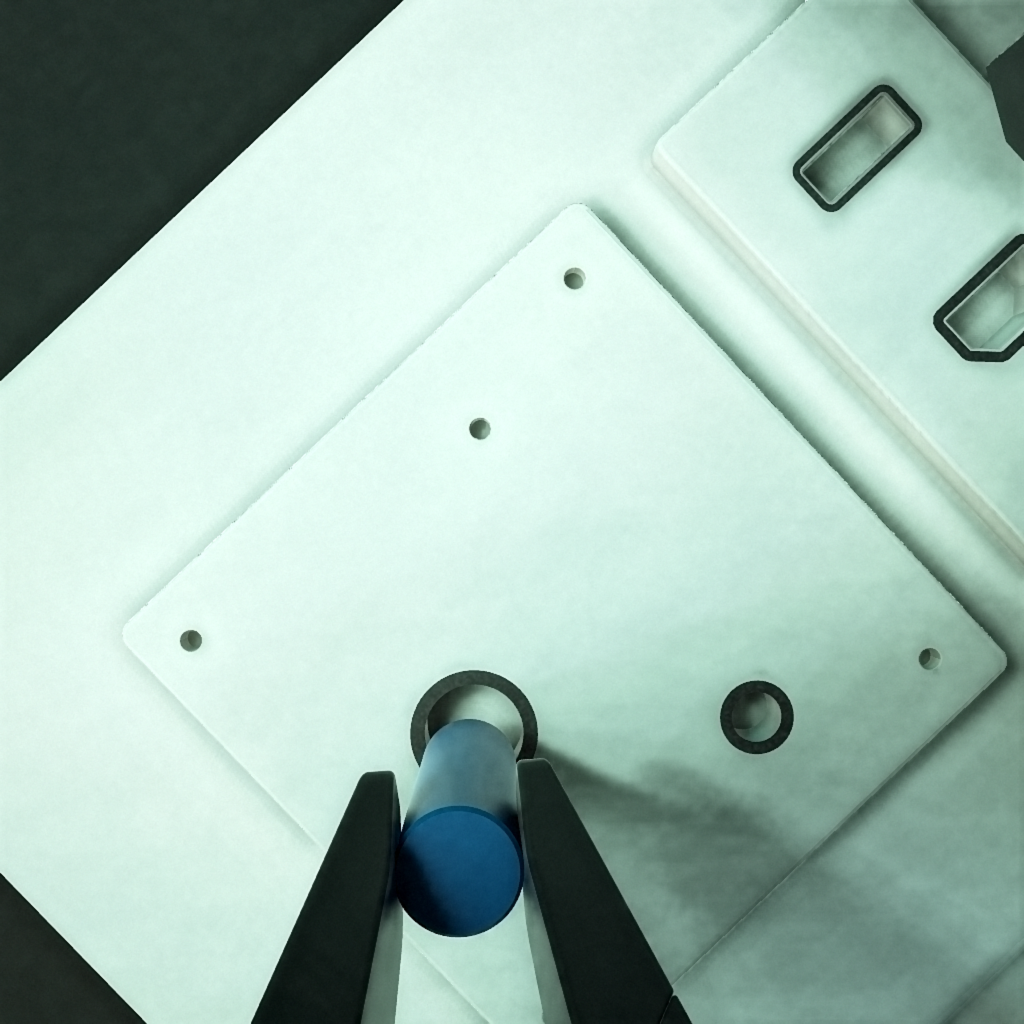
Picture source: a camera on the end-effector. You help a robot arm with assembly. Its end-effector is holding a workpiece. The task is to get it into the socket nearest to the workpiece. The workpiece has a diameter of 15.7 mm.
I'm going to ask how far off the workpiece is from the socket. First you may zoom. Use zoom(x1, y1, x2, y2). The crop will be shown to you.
zoom(310, 610, 620, 920)
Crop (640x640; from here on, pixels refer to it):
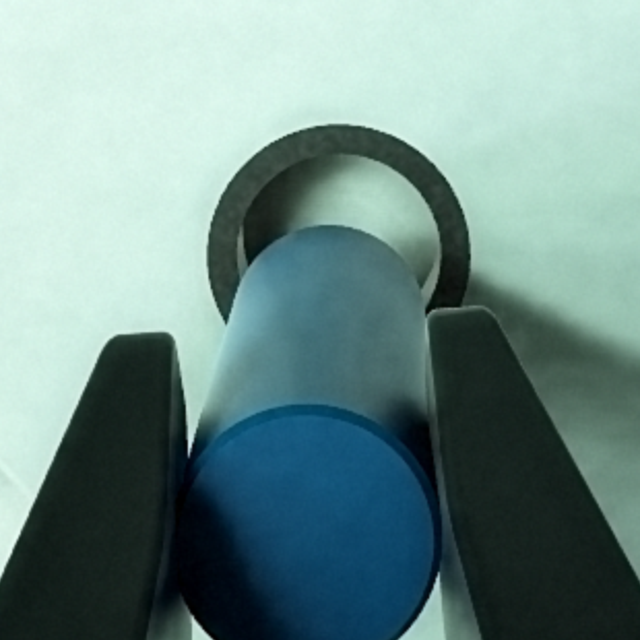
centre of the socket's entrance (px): (338, 255)
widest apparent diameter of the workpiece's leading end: 194 px
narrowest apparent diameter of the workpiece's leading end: 191 px
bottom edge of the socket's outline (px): (338, 358)
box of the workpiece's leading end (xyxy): [232, 223, 425, 416]
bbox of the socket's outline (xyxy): [236, 154, 439, 357]
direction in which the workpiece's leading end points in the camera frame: [-0.02, -0.01, 1.00]
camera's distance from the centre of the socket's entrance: 17.6 cm
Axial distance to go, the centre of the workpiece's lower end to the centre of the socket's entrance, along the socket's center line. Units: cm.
Can't tell exactly from nearly end-on: about 0.00 to 0.90 cm. A look from the side would settle it.
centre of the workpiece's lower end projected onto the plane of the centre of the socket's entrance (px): (330, 304)
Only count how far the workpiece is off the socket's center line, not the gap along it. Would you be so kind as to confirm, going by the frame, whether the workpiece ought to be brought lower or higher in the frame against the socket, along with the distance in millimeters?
Higher, 4.1 mm
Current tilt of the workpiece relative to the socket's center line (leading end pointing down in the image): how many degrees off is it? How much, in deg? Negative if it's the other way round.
1
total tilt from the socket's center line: 1°
